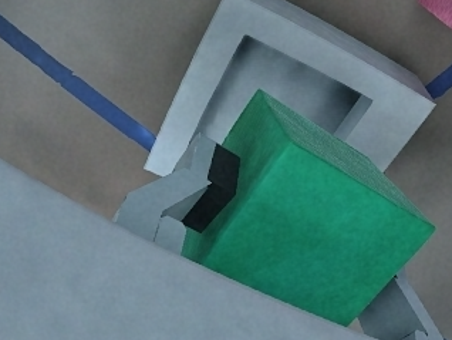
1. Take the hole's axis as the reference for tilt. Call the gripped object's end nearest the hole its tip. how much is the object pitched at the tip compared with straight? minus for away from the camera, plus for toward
-12.3°
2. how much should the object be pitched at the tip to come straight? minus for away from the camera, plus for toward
+12.3°
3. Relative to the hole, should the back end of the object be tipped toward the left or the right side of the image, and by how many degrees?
Toward the left side, 7.9 degrees
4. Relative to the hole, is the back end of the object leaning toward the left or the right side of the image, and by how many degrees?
Toward the right side, 7.9 degrees
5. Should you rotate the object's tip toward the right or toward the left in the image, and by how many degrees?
Toward the right, 7.9°
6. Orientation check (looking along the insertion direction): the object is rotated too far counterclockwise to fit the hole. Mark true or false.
False
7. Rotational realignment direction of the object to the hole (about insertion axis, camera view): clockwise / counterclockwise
counterclockwise
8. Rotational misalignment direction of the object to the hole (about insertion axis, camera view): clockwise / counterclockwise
clockwise
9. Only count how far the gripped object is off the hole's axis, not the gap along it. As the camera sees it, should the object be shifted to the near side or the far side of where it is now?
the near side
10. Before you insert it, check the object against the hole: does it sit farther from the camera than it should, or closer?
Farther
